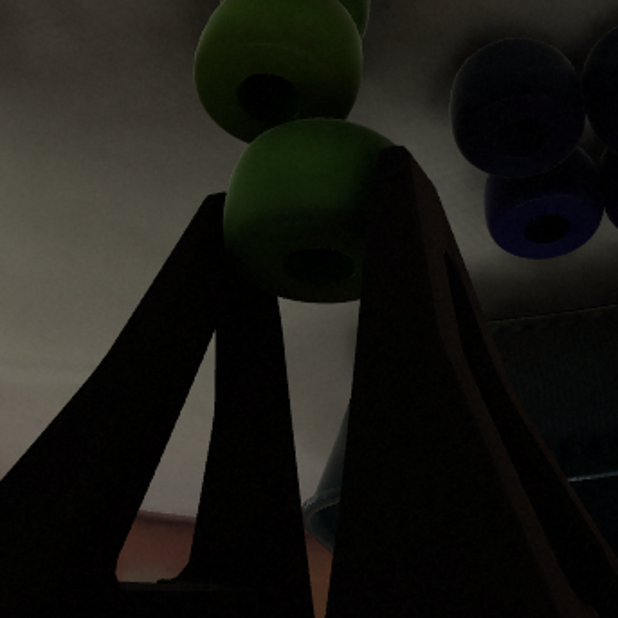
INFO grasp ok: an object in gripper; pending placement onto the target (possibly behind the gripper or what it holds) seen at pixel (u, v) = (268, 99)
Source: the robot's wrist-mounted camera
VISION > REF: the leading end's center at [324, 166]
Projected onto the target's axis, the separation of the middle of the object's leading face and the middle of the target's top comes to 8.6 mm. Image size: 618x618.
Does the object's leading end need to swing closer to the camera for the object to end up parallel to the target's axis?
no

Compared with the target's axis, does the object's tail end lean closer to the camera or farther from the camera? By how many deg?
5° farther

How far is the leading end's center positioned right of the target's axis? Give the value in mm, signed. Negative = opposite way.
11.1

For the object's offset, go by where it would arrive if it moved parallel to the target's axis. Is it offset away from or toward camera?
Away

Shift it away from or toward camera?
Toward

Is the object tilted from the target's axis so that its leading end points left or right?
left

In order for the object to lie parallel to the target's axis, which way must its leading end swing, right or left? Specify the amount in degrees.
6° right
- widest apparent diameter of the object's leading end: 165 px
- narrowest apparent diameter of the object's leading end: 100 px
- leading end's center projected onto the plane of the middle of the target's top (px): [331, 129]
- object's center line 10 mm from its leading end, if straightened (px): [315, 214]
